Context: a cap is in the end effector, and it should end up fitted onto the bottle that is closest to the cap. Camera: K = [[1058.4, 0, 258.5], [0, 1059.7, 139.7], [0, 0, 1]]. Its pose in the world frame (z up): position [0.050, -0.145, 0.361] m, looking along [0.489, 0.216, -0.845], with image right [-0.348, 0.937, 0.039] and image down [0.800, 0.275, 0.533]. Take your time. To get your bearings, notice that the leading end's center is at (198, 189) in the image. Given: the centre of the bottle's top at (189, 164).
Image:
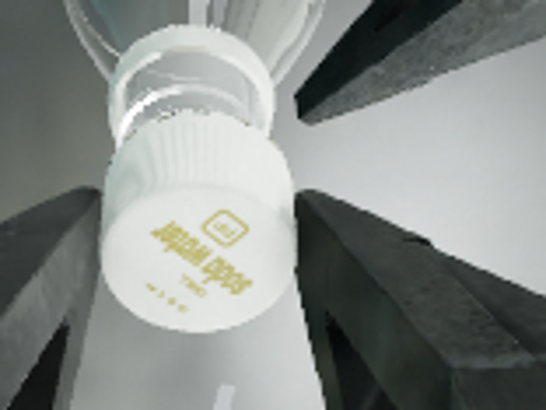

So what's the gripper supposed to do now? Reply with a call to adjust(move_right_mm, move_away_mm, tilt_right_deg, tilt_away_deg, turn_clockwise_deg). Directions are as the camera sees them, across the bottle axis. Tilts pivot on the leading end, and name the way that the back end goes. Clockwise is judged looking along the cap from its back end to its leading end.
adjust(-1.7, 4.3, -1, -1, 0)
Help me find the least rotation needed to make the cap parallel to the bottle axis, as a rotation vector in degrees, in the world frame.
[1, -1, 0]
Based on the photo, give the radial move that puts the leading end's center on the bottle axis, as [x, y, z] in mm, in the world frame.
[4.6, -0.3, 0.0]
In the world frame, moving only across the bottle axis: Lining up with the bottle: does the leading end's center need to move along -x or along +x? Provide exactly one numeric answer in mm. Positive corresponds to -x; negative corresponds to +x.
-5
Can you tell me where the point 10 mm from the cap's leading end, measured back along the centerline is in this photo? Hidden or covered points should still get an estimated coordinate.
(198, 227)
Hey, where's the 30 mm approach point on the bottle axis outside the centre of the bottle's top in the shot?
(185, 273)
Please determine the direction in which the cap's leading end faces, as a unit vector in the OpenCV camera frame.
[-0.05, -0.55, 0.83]
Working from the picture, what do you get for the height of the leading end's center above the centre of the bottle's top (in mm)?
14
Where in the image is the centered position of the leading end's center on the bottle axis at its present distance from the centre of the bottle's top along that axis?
(187, 210)
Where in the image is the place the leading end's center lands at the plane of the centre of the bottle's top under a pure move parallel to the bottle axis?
(199, 144)
